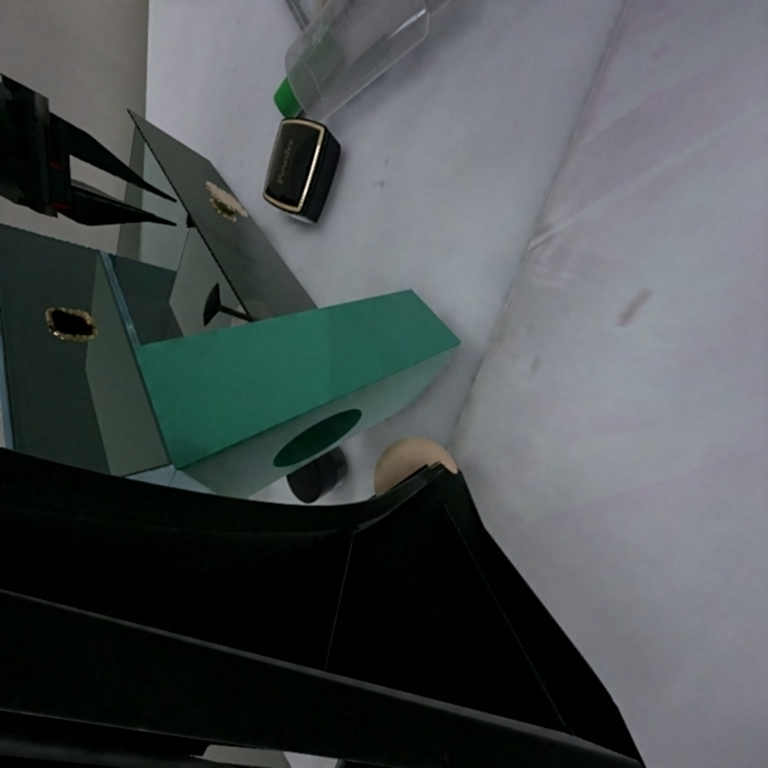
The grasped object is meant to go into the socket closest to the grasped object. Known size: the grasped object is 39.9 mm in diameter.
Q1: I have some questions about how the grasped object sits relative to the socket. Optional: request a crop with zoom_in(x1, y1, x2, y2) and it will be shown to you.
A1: zoom_in(200, 280, 520, 600)
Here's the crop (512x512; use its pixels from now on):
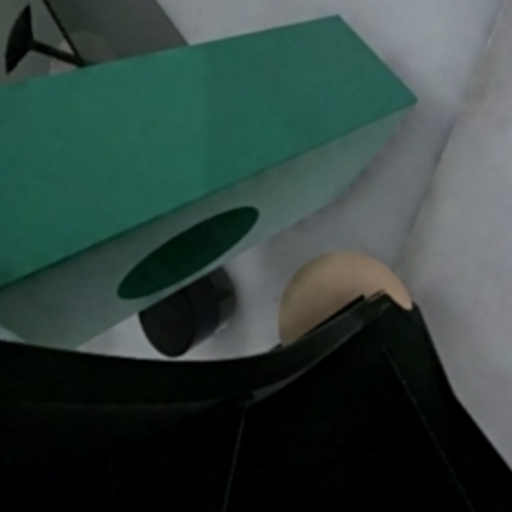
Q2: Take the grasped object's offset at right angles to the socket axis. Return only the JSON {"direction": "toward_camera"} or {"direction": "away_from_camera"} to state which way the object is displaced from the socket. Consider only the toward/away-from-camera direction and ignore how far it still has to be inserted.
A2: {"direction": "away_from_camera"}
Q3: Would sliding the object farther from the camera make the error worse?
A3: Yes
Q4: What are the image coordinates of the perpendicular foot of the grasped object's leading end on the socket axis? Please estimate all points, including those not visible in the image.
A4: (229, 313)
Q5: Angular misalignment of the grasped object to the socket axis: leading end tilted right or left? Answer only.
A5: Right
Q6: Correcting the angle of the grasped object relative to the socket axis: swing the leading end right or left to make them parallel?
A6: Left
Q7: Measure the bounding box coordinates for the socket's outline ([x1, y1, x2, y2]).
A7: [116, 206, 259, 299]
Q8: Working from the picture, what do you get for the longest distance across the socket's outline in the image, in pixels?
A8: 165 px
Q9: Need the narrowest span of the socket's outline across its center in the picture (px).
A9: 42 px
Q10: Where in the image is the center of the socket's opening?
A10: (194, 253)
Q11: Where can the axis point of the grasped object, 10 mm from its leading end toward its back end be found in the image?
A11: (326, 290)
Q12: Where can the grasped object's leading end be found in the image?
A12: (307, 262)
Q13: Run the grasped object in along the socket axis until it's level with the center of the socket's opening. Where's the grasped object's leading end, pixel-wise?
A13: (273, 211)
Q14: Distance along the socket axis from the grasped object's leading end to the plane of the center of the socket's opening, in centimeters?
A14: 2.0 cm
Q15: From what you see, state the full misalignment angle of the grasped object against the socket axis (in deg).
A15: 2 deg
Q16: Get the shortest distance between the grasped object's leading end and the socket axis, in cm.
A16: 2.8 cm
